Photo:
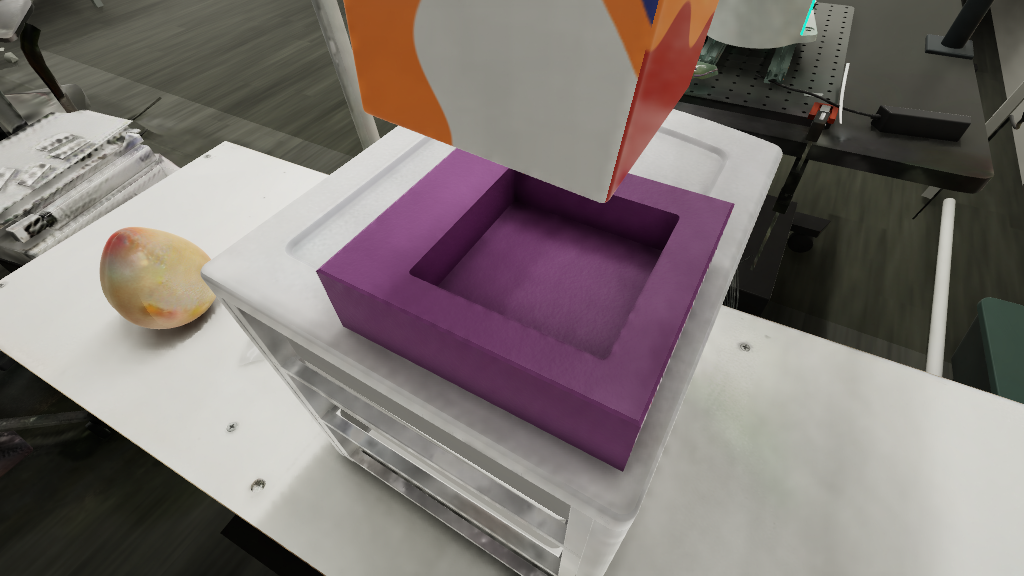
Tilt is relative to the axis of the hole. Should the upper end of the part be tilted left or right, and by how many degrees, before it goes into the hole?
Left, 5 degrees
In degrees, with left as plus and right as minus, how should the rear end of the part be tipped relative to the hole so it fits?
+5°
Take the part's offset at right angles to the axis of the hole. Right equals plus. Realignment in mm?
4.2 mm
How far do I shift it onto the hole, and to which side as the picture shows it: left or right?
4.2 mm to the right
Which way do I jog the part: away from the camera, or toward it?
away
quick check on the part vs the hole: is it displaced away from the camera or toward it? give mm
toward the camera, 0.9 mm
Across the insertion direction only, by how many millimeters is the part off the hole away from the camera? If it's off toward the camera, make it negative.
-0.9 mm
